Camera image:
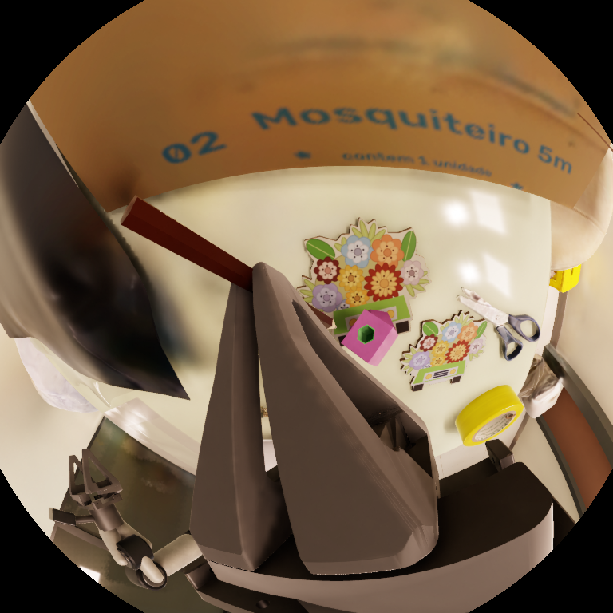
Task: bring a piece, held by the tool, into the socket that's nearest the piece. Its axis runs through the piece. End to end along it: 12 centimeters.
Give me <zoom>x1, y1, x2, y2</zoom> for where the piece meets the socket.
<zoom>290, 300, 390, 400</zoom>
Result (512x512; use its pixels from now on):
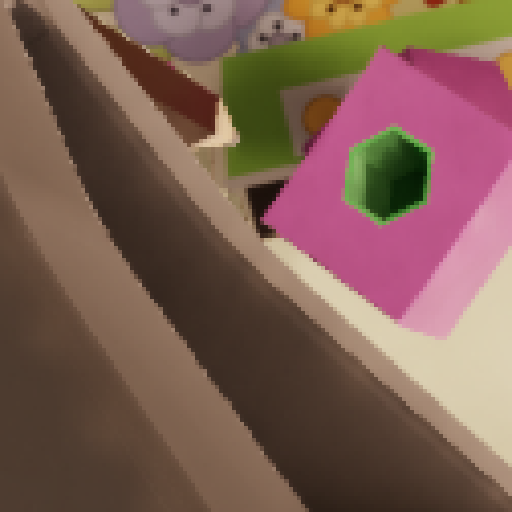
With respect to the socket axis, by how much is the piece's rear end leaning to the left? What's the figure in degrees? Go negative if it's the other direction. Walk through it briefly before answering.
Leading end at (236, 141)
20 mm back along its center line: (167, 101)
If it were straight, that would be at (165, 97)
The difference has a component of 1.8 px to the right
At about 9.2 px/mm, that's 1.8 / 9.2 = 0.2 mm
Its rear end leans asin(0.2 / 20) = 1° that way, so its leading end points to the left
Answer: -1
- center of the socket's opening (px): (388, 175)
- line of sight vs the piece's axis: 23 deg
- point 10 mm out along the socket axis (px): (368, 159)
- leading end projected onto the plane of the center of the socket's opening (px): (303, 182)
